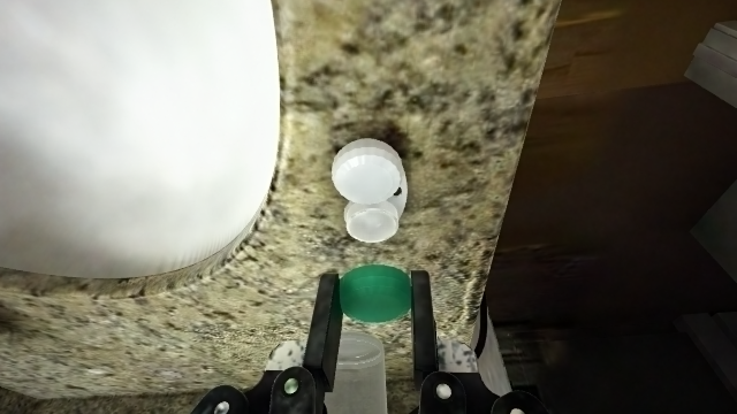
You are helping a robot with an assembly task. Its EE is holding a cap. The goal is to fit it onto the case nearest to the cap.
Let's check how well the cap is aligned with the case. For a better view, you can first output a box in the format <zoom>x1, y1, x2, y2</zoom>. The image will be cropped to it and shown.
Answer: <zoom>270, 130, 480, 340</zoom>
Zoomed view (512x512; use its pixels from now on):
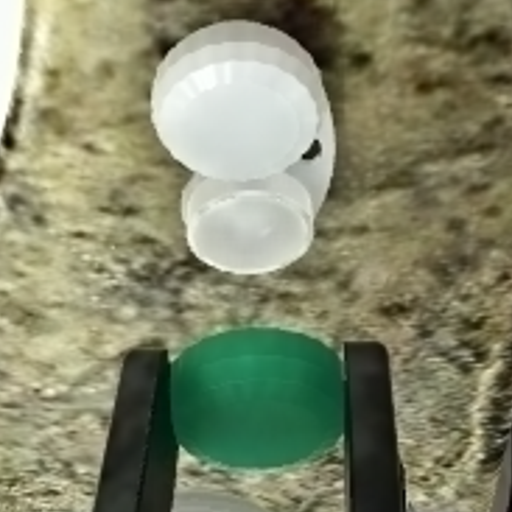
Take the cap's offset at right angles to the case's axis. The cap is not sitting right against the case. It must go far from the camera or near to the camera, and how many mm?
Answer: Far from the camera, by 4.6 mm.
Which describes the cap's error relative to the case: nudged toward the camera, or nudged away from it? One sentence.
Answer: It's nudged toward the camera.
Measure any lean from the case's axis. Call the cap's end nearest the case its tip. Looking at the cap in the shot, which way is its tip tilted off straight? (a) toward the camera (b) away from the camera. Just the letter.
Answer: b
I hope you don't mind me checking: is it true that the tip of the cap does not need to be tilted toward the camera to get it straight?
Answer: No
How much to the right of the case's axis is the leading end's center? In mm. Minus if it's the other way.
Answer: 0.2
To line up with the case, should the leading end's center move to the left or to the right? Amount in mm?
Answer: 0.2 mm left
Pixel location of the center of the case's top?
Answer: (250, 235)
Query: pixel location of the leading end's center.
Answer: (257, 382)
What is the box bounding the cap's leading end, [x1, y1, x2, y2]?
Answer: [165, 325, 349, 430]
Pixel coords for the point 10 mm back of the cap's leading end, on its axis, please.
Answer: (258, 434)
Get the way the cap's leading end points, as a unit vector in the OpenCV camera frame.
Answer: [-0.01, -0.68, 0.74]
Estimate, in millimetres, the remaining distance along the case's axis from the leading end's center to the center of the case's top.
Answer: 37.7 mm
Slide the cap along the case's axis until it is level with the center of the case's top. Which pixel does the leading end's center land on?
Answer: (250, 220)
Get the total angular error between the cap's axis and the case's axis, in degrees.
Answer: 3.3
